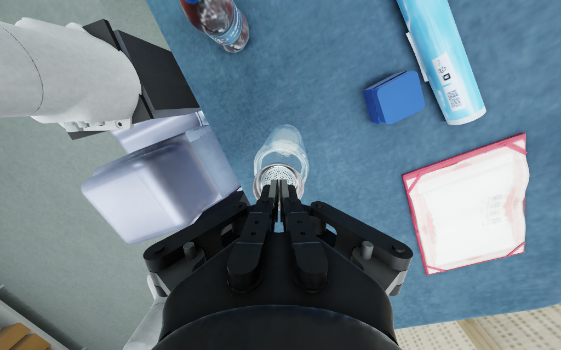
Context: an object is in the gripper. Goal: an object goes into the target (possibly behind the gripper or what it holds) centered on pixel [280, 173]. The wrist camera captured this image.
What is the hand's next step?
Swing the object's back end 3.3 degrees left and 2.1 degrees farther from the camera, pivoting on its leading end. Move the object 6.1 mm closer to the camera. Then push it straight in.
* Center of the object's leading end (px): (278, 182)
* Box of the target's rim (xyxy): [256, 151, 303, 194]
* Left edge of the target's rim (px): (257, 169)
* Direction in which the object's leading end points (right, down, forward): [0.00, -0.35, 0.94]

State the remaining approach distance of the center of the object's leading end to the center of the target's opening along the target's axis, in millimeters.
Hard to tell at this size: probably 0 to 17 mm. A closer look would help.
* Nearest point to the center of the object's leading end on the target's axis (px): (279, 177)
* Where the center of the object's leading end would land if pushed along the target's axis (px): (279, 178)
